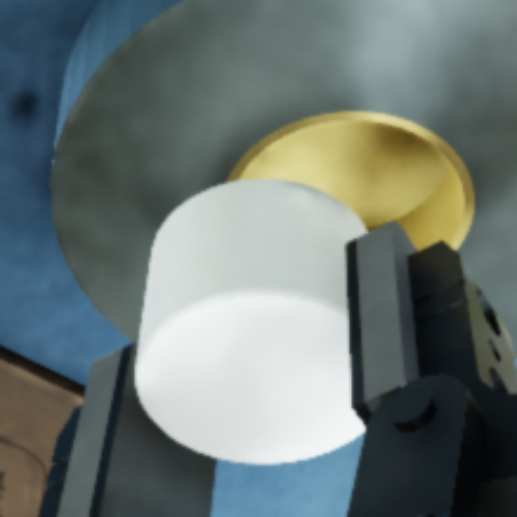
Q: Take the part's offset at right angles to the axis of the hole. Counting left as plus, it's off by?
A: 13 mm
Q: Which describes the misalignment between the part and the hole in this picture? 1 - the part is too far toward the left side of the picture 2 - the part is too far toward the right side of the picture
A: 1
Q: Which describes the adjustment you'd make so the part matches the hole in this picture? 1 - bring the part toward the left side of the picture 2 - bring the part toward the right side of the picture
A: 2
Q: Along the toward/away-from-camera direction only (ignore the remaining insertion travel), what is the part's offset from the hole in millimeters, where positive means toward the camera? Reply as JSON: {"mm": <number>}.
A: {"mm": 4}
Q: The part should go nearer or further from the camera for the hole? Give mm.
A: Further, 4 mm.
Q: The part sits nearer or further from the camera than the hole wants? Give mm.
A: Nearer, 4 mm.
